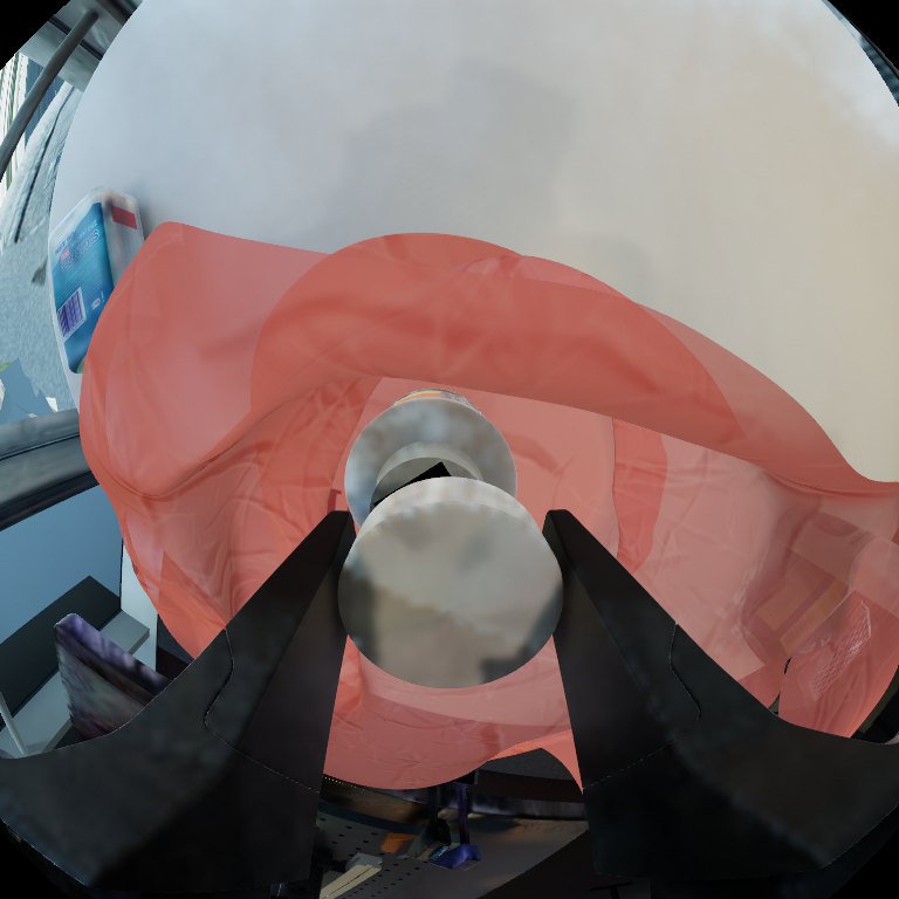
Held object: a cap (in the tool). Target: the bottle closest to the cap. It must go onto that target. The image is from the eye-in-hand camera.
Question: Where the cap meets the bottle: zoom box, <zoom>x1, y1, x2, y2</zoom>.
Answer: <zoom>300, 390, 580, 670</zoom>
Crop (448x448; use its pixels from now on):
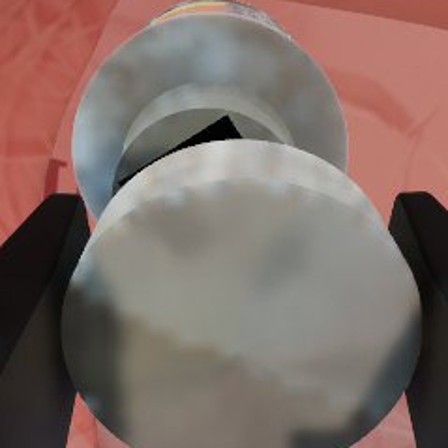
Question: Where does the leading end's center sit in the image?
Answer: (240, 289)
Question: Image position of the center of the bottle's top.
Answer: (207, 201)
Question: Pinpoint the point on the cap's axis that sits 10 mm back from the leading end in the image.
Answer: (242, 331)
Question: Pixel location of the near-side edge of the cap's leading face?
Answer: (242, 139)
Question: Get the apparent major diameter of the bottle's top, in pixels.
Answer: 191 px
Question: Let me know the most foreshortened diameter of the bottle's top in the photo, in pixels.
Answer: 176 px
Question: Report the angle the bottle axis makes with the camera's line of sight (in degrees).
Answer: 21 deg
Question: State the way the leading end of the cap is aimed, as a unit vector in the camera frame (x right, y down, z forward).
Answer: [-0.02, -0.20, 0.98]
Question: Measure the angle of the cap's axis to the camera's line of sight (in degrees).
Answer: 29 deg
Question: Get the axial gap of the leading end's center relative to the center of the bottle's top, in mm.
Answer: 26 mm
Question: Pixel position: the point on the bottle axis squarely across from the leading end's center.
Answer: (202, 274)
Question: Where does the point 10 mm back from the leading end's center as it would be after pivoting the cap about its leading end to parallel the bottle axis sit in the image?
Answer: (242, 331)
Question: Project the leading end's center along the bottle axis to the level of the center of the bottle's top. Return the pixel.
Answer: (236, 214)
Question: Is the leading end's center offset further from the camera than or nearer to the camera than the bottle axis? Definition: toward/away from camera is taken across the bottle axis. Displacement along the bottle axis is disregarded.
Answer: Further
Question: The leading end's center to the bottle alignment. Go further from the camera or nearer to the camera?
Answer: Nearer
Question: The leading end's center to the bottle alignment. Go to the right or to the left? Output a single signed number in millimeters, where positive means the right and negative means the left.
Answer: -5
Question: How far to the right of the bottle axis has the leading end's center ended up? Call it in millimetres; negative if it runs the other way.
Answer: 5
